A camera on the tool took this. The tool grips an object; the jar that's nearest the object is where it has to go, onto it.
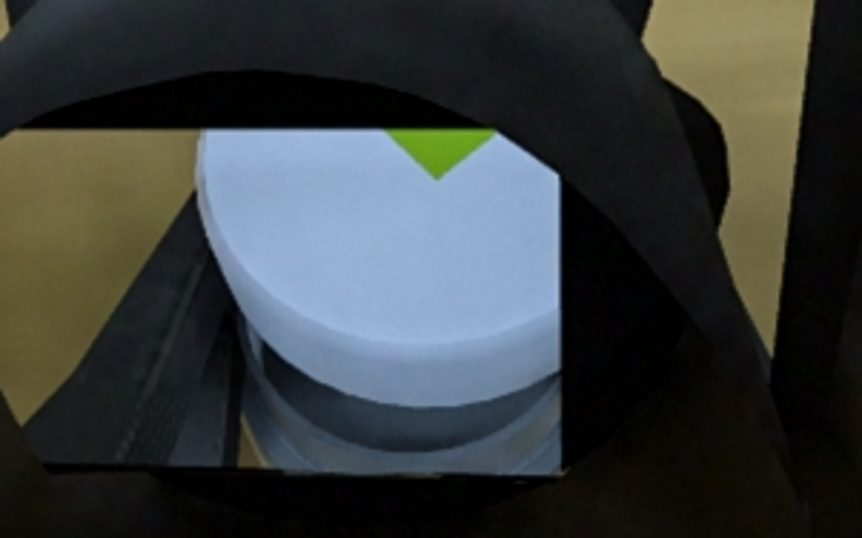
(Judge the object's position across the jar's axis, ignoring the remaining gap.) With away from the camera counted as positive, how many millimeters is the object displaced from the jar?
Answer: 4.8 mm
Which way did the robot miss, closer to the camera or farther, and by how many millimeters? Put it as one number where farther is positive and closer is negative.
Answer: +4.8 mm
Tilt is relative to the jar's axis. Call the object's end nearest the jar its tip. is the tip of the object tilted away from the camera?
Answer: yes
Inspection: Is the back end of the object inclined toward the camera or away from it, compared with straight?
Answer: The back end is inclined 2° toward the camera.
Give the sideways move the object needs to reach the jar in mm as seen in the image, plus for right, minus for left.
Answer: -2.7 mm
